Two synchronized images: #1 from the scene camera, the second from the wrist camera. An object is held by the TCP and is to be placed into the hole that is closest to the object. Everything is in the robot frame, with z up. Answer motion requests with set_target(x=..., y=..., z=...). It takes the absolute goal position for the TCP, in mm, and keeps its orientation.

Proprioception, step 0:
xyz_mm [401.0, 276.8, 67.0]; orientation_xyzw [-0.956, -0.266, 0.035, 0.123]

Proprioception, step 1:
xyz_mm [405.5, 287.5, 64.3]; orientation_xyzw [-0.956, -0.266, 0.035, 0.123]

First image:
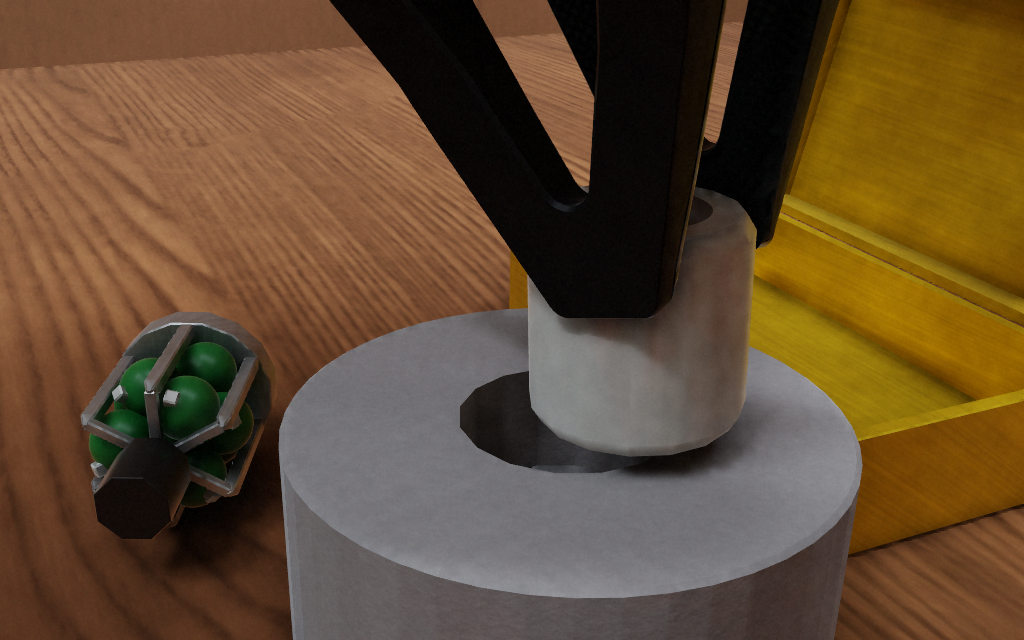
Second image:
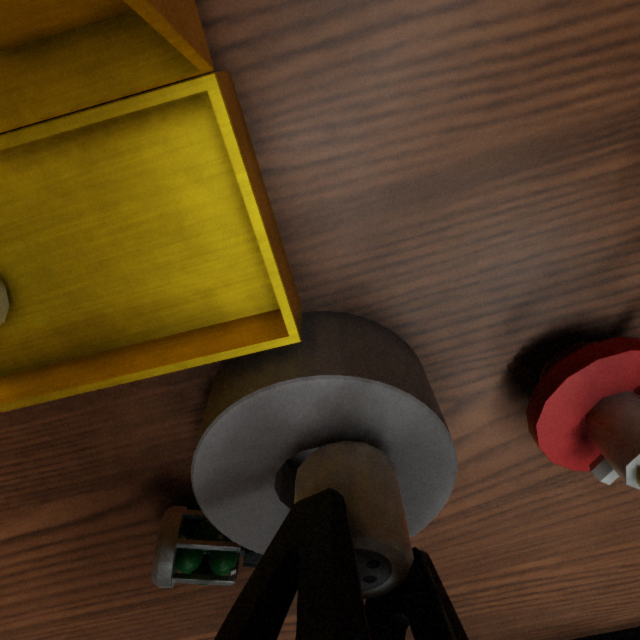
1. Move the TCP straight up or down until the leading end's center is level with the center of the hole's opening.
set_target(x=405.5, y=287.5, z=60.8)

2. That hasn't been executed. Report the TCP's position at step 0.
[401.0, 276.8, 67.0]

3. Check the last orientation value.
[-0.956, -0.266, 0.035, 0.123]
